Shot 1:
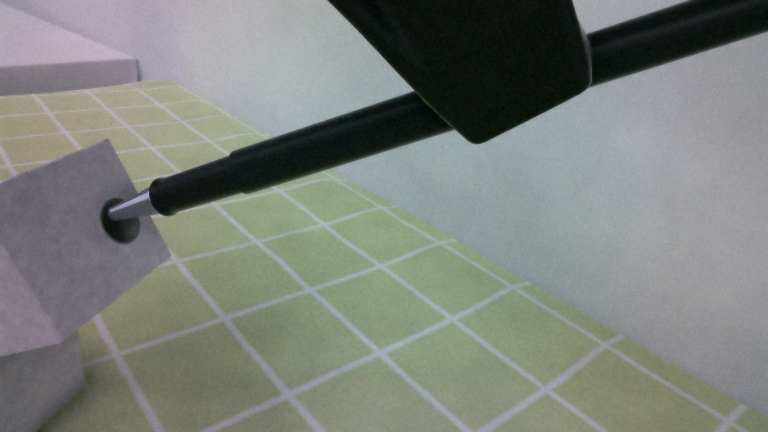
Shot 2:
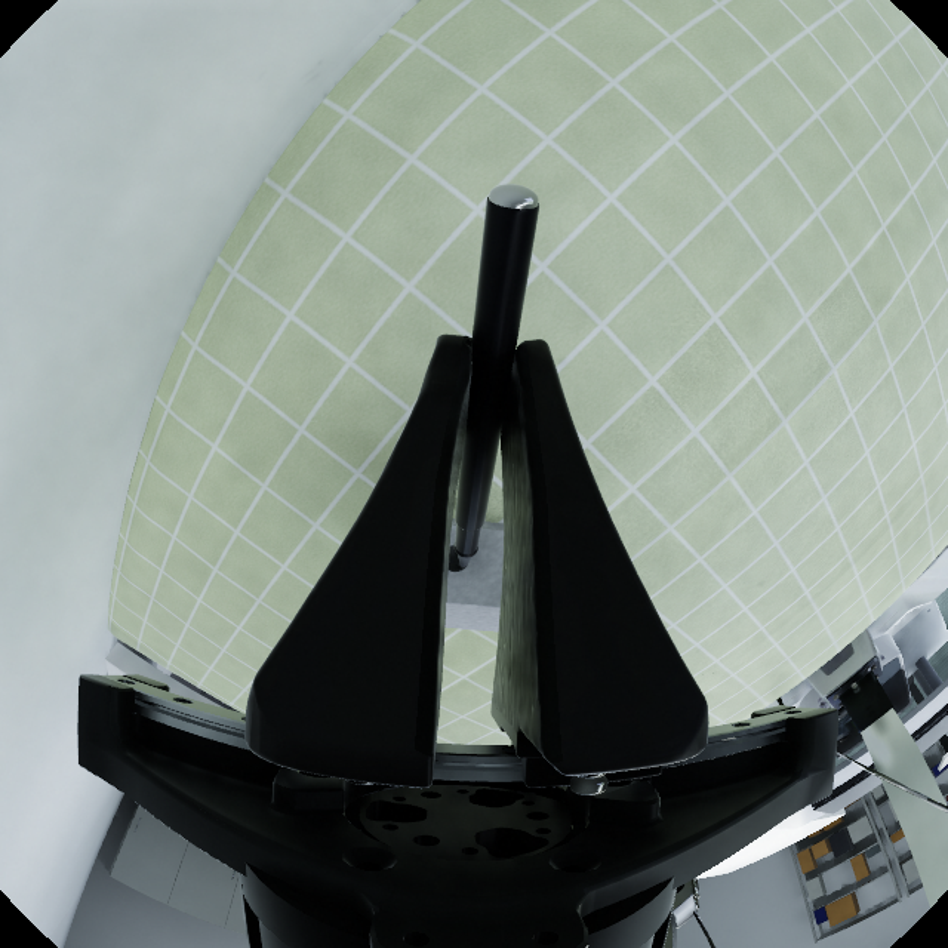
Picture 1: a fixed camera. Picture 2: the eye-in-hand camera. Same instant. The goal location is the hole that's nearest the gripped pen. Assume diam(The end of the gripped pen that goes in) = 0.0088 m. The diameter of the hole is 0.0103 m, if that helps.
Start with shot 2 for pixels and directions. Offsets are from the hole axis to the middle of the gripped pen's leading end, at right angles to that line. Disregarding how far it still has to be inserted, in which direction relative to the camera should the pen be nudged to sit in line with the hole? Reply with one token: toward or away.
away
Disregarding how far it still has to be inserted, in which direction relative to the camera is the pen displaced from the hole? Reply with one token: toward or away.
toward
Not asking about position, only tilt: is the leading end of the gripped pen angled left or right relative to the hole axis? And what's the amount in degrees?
right, 1°
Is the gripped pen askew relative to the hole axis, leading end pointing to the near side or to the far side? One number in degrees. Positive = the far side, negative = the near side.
0
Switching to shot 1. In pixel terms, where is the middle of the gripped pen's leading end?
(112, 213)
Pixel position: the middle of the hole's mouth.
(120, 221)
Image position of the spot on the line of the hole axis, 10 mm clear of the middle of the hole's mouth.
(152, 211)
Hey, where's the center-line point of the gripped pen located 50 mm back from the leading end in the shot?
(297, 154)
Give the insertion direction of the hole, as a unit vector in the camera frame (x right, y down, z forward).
[-0.90, 0.24, 0.37]
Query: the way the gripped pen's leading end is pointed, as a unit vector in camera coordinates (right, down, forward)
[-0.91, 0.23, 0.36]
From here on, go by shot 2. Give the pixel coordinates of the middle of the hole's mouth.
(454, 558)
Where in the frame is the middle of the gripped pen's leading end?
(463, 563)
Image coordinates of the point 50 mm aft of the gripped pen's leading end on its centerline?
(473, 494)
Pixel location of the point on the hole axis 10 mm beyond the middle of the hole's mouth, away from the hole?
(456, 548)
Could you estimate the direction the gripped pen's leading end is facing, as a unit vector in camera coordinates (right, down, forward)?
[-0.07, 0.57, 0.82]
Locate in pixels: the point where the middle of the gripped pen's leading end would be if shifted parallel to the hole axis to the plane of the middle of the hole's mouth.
(463, 566)
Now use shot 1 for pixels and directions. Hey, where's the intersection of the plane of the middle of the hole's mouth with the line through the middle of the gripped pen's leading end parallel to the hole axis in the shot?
(104, 216)
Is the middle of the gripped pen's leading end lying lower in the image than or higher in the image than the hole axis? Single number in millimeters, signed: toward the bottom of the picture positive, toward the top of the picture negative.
-2.2
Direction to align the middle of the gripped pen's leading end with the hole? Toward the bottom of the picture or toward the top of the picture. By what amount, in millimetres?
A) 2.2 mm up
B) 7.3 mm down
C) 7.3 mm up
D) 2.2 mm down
D
